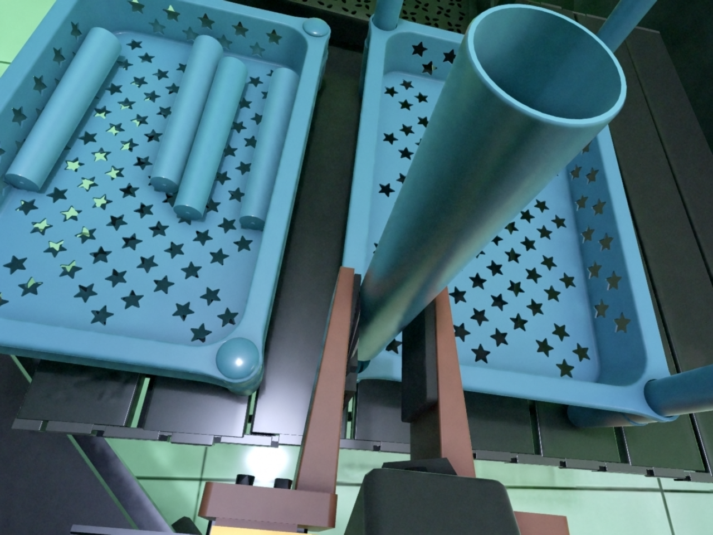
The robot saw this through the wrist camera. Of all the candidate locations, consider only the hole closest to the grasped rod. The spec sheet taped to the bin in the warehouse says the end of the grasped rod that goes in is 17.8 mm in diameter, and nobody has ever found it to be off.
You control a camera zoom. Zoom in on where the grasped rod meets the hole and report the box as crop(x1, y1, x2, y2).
crop(260, 280, 410, 430)
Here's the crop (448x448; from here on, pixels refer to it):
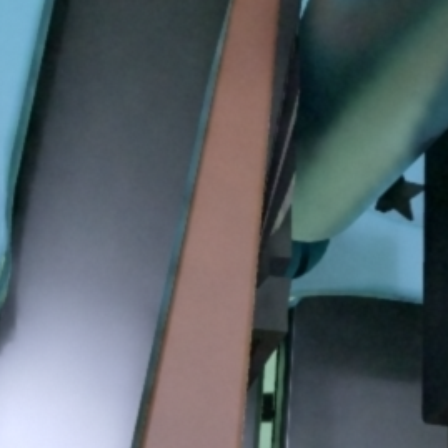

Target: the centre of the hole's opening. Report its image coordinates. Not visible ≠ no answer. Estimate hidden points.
(271, 221)

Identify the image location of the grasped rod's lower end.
(304, 179)

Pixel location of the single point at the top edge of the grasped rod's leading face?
(303, 117)

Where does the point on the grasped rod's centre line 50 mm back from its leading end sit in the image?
(394, 44)

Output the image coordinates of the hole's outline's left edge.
(211, 218)

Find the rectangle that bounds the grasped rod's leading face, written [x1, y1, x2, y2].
[239, 117, 367, 243]

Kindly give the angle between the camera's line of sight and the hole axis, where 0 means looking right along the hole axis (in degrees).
17°

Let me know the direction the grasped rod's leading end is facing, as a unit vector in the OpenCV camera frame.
[-0.17, 0.42, 0.89]

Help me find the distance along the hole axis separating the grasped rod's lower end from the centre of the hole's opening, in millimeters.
34.0 mm

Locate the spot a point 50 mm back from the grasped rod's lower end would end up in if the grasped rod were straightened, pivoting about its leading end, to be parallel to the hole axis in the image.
(396, 36)

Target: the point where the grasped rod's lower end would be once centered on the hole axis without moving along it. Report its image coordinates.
(312, 157)

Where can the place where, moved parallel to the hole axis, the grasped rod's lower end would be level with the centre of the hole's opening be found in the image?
(264, 240)

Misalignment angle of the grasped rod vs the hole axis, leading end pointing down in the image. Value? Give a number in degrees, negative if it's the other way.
-1

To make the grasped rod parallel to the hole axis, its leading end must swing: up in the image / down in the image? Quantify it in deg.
Down, 1°

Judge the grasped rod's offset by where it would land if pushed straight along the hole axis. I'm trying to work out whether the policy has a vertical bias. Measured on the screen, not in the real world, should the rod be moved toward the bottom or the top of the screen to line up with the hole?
Top

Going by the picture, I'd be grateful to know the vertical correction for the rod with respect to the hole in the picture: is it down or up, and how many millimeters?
Up, 3.1 mm
